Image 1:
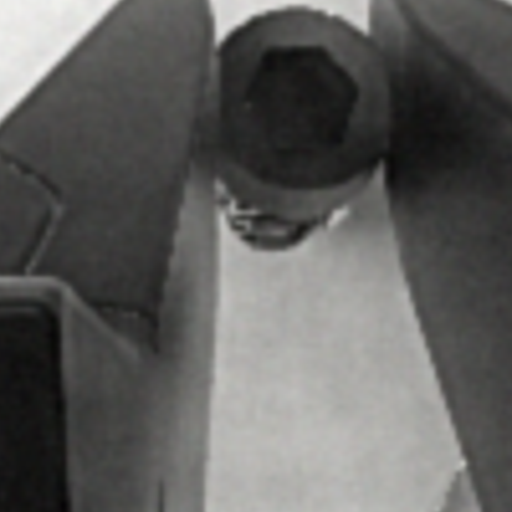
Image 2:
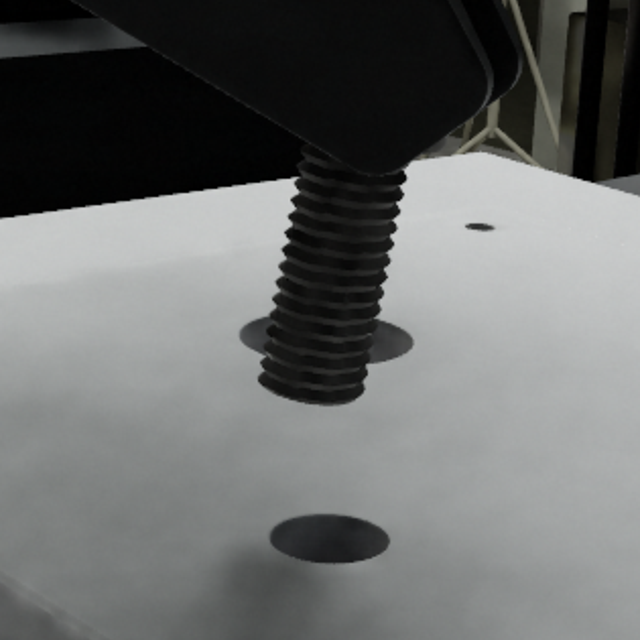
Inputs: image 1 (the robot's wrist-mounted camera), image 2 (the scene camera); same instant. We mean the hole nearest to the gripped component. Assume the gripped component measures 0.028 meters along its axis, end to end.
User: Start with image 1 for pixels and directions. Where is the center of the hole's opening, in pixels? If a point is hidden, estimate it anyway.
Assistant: (306, 178)

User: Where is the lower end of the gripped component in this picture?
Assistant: (270, 201)

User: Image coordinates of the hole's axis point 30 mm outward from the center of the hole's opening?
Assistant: (372, 121)

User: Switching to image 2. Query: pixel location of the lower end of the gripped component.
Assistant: (310, 388)

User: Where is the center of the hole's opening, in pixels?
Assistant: (329, 537)

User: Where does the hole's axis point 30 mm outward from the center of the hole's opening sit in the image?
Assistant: (349, 148)

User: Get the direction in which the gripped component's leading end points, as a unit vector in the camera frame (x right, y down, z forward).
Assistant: [-0.21, 0.94, 0.26]

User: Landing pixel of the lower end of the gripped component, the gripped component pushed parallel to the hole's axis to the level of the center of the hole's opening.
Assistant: (304, 508)

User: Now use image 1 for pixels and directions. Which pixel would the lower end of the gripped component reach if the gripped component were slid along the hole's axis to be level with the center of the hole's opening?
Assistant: (255, 214)

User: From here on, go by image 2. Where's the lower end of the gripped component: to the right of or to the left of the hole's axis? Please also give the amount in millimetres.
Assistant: Left, 2.0 mm

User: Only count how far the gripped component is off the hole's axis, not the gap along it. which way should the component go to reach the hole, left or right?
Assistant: right

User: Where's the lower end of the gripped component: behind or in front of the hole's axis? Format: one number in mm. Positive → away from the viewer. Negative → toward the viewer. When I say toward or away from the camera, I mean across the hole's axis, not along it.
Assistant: 5.3

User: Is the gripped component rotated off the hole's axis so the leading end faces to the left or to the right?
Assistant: Left

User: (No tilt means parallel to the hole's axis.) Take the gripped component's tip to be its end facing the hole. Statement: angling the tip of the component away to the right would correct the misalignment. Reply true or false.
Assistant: true
